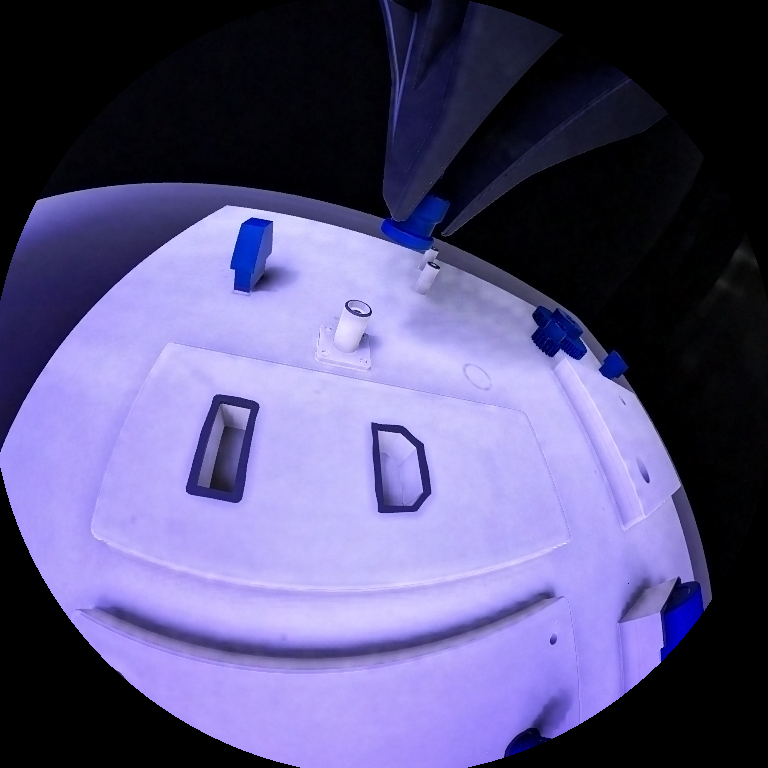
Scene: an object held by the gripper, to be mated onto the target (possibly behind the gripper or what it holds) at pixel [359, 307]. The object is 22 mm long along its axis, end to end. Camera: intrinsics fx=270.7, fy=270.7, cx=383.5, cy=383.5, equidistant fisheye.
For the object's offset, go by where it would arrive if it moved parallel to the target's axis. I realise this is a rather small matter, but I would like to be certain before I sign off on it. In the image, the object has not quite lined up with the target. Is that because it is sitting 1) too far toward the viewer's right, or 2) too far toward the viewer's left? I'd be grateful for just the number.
1

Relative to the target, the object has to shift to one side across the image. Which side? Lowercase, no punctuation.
left

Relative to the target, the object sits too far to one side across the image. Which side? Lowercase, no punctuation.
right

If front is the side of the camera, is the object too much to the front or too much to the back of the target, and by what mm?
Too much to the back, 5 mm.
